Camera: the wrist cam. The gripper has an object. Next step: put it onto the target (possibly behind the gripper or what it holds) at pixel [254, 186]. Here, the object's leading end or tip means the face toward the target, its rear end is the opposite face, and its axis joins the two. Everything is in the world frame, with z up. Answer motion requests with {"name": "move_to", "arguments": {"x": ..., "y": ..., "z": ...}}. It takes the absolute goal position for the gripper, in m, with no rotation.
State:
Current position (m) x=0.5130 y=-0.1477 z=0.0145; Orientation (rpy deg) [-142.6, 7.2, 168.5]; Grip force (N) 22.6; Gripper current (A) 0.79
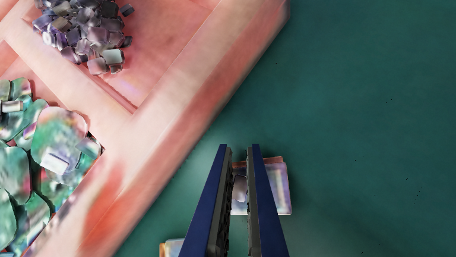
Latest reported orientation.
[-142.6, 7.2, 168.5]
